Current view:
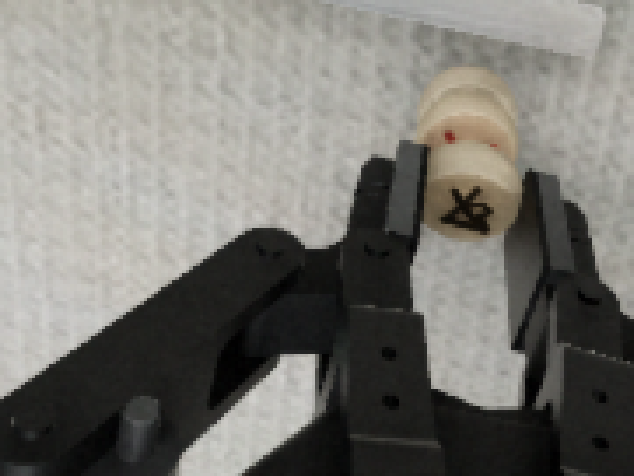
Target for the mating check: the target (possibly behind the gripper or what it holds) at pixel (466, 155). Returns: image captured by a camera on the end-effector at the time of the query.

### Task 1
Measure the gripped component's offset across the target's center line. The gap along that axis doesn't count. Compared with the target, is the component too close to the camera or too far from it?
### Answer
Too far

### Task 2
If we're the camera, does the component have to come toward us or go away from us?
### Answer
toward us

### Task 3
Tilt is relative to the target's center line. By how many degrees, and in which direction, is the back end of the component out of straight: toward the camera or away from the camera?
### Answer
13°, away from the camera

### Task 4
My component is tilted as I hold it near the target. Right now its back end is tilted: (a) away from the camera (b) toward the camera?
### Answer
a

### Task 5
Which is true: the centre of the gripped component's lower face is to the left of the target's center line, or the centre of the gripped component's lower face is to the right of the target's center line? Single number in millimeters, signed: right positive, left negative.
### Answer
0.8

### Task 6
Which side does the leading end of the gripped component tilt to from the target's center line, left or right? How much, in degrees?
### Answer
Right, 3°
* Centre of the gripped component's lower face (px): (469, 173)
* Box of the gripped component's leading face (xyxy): [419, 137, 519, 207]
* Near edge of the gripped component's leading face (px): (469, 137)
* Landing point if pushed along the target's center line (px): (469, 166)
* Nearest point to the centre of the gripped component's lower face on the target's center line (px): (466, 163)
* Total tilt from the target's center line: 13°
